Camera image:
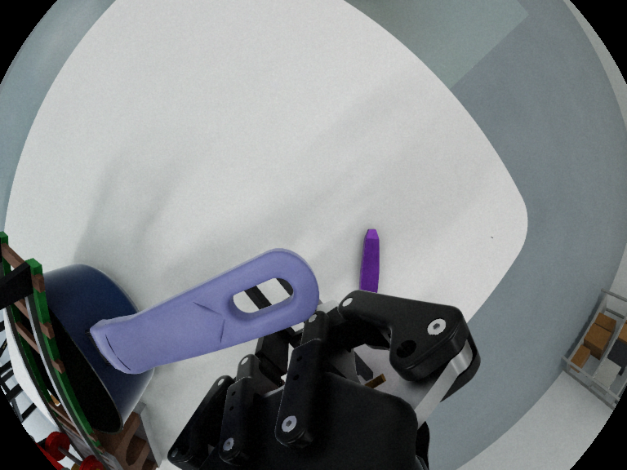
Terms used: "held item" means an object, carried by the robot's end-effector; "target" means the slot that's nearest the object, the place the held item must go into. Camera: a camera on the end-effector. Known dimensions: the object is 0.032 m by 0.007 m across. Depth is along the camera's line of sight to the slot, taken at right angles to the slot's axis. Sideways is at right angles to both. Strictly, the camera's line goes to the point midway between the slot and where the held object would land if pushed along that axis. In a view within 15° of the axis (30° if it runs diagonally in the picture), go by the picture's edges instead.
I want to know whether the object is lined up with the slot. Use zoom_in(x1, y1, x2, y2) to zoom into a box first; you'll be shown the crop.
zoom_in(230, 260, 420, 450)
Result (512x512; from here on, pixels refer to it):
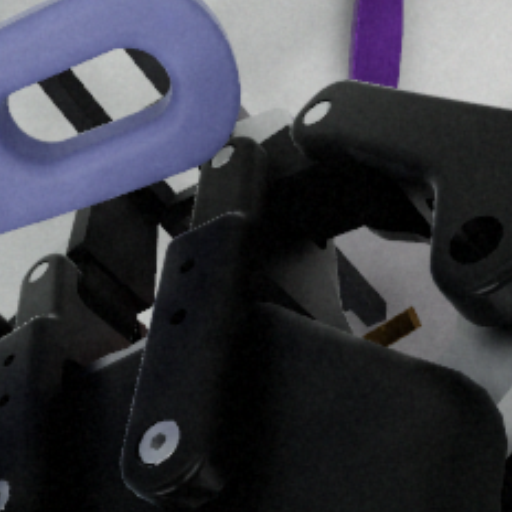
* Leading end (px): (337, 330)
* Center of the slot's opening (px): (360, 350)
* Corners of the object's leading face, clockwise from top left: (292, 337), (387, 302), (386, 320), (288, 354)
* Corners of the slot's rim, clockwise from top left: (309, 368), (406, 310), (415, 328), (313, 387)
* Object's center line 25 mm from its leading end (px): (286, 277)
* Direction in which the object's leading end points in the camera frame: [0.60, 0.79, 0.08]
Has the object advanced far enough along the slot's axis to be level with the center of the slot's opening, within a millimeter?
No
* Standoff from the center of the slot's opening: 5.8 mm
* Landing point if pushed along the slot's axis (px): (347, 339)
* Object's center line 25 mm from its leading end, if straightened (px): (287, 283)
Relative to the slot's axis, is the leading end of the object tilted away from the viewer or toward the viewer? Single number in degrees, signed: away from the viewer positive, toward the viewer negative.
-5.3
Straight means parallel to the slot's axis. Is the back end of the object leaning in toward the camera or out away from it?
away
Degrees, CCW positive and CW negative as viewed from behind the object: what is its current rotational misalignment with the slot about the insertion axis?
-16.2°
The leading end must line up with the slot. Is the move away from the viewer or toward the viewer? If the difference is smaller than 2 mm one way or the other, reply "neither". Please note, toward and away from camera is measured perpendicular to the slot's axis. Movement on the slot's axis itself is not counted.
Toward
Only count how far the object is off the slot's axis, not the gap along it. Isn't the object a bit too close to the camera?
No
